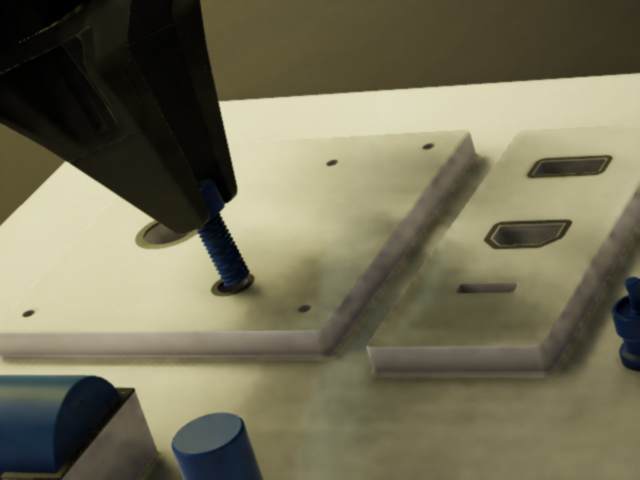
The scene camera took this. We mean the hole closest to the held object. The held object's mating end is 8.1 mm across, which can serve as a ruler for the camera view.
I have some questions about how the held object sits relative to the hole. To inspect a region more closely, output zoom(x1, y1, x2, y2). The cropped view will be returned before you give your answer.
zoom(180, 210, 290, 320)
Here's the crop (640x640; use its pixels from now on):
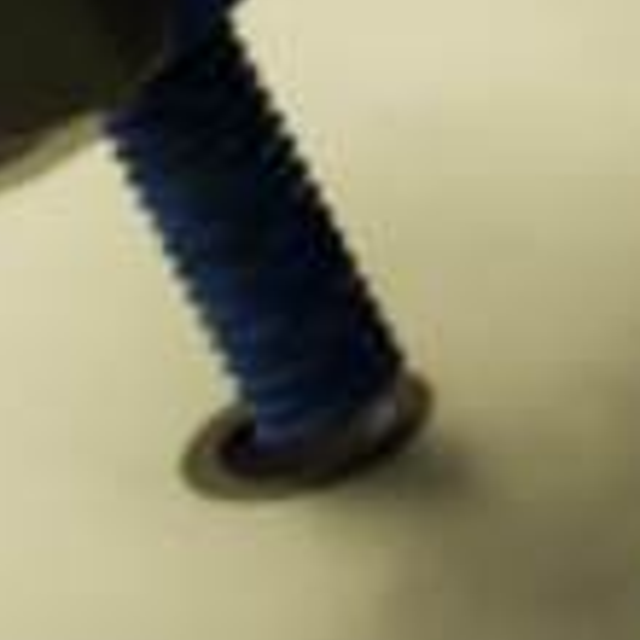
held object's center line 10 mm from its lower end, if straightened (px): (274, 222)
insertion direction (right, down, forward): [0.27, 0.86, 0.44]
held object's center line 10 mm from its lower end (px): (241, 221)
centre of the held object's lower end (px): (335, 403)
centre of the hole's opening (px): (306, 432)

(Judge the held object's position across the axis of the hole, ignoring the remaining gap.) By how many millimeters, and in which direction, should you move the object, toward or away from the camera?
3.8 mm away from the camera
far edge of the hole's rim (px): (293, 393)
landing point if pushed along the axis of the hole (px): (351, 453)
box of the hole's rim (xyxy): [217, 383, 395, 481]

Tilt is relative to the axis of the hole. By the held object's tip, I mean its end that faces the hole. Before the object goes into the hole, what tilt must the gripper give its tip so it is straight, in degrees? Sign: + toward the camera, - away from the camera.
-11°

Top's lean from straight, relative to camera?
11° away from the camera.

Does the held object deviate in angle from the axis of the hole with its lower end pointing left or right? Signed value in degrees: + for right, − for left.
8

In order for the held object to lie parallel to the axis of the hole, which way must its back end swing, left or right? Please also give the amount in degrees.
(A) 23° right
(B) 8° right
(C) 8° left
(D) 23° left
B
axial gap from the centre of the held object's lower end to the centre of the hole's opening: 2.8 mm
